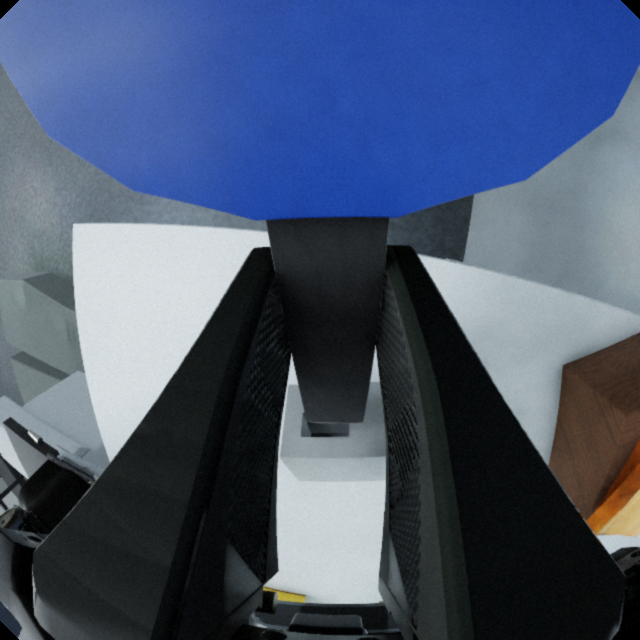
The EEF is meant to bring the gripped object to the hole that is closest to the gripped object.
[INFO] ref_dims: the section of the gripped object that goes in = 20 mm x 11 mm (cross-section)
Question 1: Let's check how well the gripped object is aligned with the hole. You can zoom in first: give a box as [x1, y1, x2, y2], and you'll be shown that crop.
[240, 330, 430, 520]
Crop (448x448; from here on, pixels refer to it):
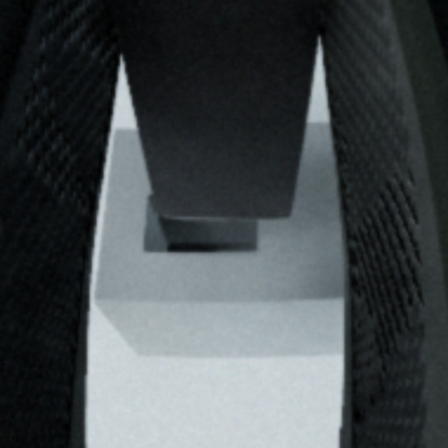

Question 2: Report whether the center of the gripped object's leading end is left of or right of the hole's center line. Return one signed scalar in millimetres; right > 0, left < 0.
4.8

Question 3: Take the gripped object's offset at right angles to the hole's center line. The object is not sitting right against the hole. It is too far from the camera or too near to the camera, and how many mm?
Too near to the camera, by 6.5 mm.

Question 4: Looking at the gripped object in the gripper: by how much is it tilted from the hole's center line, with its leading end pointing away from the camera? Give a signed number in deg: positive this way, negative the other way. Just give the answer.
1

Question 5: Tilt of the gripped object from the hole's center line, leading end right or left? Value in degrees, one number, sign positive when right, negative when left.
-4
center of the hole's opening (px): [201, 222]
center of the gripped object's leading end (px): [225, 206]
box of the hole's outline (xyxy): [142, 192, 257, 251]
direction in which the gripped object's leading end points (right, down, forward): [0.06, 0.68, 0.73]
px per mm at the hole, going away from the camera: 4.8
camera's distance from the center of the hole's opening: 13.5 cm
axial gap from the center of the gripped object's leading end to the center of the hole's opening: 17.8 mm
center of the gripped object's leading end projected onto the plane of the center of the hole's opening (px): [234, 247]
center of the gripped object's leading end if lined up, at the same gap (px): [188, 179]
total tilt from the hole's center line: 4 deg
